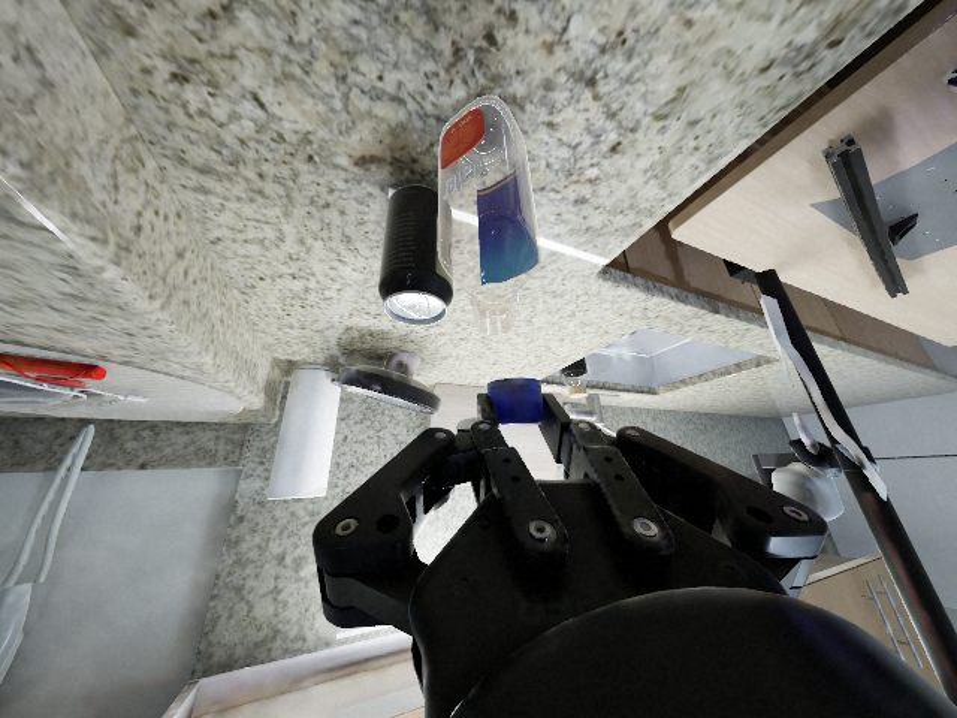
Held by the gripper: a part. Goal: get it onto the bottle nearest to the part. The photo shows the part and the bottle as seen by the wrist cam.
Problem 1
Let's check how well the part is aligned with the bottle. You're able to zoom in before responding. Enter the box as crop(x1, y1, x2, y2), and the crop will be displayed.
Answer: crop(420, 280, 610, 470)
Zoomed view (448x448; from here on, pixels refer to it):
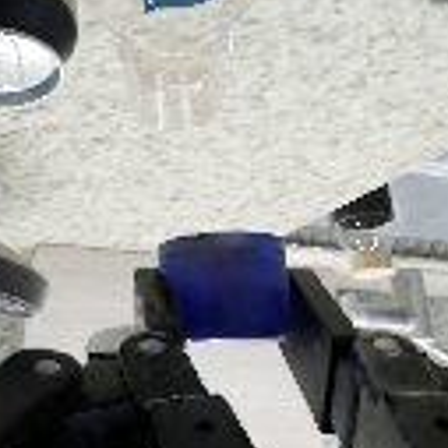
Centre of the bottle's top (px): (178, 110)
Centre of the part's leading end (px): (220, 244)
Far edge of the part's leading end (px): (219, 256)
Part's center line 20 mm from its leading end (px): (225, 329)
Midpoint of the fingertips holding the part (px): (218, 303)
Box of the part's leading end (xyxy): [156, 230, 284, 256]
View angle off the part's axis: 78°
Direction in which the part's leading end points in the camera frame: [-0.03, -0.96, 0.29]
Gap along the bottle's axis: 35.9 mm
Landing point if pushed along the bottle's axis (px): (208, 112)
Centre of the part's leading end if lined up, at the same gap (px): (187, 243)
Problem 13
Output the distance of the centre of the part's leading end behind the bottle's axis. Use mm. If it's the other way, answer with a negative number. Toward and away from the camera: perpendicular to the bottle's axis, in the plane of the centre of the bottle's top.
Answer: +2.6
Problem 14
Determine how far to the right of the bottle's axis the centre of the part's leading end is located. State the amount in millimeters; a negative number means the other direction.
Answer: +7.8
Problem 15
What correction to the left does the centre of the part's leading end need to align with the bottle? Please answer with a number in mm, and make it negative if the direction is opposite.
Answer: +7.8
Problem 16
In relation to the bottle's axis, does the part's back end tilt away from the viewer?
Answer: Yes
